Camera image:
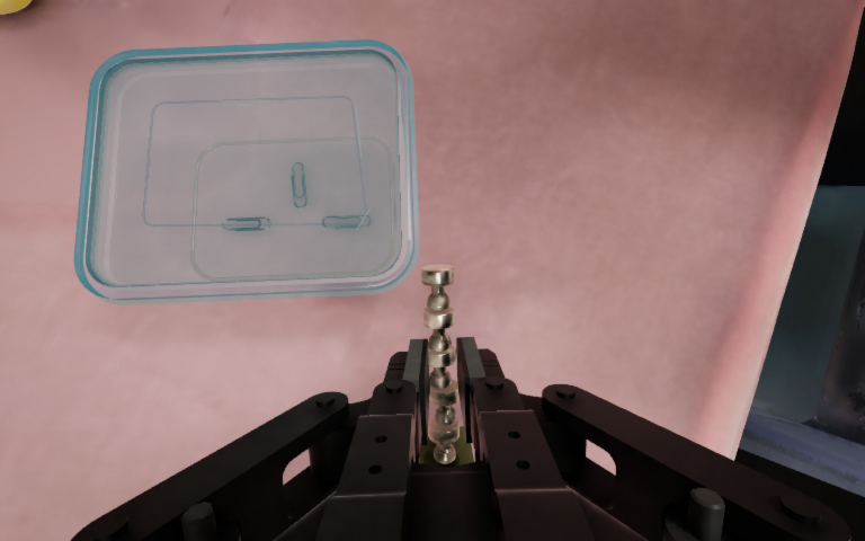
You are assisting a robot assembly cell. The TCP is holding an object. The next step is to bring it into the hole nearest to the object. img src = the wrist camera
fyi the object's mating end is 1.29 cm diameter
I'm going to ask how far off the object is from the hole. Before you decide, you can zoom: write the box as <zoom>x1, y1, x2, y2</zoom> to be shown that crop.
<zoom>370, 350, 530, 510</zoom>
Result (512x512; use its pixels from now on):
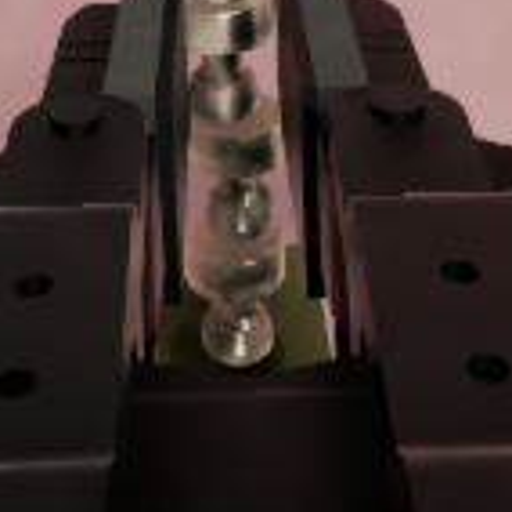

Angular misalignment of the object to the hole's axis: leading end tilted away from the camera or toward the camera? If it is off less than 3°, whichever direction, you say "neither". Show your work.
Leading end at [238, 348]
30 mm back along its center line: [230, 135]
If it were straight, that would be at [232, 165]
The difference has a component of 34.1 px away from the camera
At about 5.59 px/mm, that's 34.1 / 5.59 = 6.1 mm
Its tail end leans asin(6.1 / 30) = 12° that way, so its leading end points toward the camera
=> Toward

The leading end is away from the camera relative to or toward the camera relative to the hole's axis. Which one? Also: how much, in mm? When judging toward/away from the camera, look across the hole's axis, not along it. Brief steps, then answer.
Leading end at [238, 348], hole at [225, 357]
Gap along the axis ≈ 1.5 mm
Pushed straight in, it lands at [238, 357]
Its miss has a component of 0.4 px away from the camera
Scale that way ≈ 6.42 px/mm
Offset = 0.4 / 6.42 = 0.1 mm
=> Away, 0.1 mm
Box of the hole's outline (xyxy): [165, 309, 285, 410]
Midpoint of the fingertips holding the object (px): [232, 59]
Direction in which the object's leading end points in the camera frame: [0.04, 0.98, 0.19]
